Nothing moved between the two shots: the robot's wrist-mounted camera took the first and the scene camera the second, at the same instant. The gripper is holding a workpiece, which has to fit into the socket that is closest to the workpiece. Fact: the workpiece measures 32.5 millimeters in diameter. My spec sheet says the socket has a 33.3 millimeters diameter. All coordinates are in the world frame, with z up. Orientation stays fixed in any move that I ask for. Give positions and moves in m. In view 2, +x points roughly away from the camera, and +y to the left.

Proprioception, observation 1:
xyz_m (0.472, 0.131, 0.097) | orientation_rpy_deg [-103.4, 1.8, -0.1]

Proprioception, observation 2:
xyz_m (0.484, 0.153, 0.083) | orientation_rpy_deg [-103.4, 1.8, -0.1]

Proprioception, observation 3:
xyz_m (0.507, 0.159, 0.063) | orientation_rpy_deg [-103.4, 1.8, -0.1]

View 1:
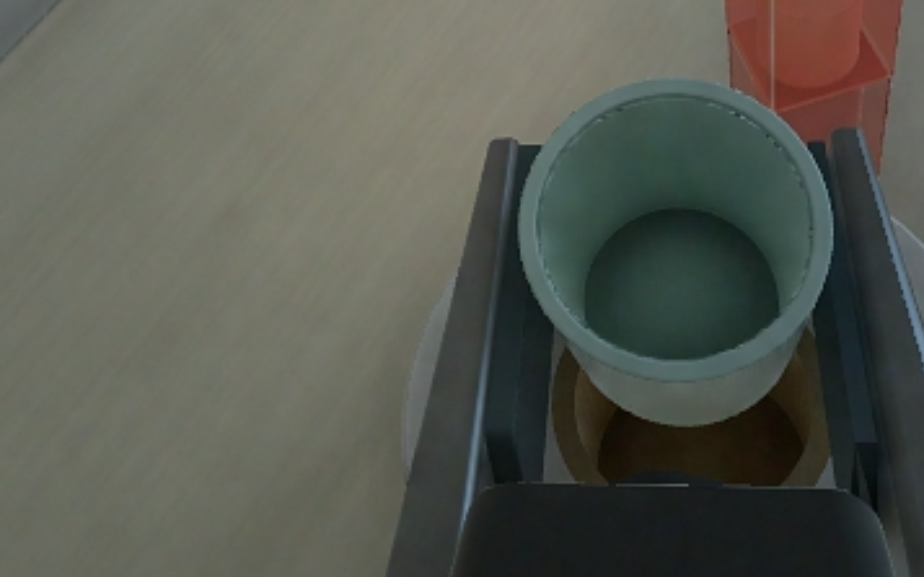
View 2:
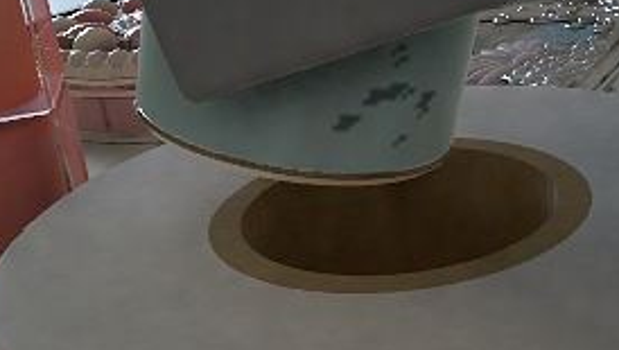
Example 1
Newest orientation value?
[-103.4, 1.8, -0.1]

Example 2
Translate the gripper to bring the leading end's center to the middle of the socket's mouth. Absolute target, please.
(0.508, 0.149, 0.054)

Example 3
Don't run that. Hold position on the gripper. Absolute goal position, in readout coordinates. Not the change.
(0.507, 0.159, 0.063)
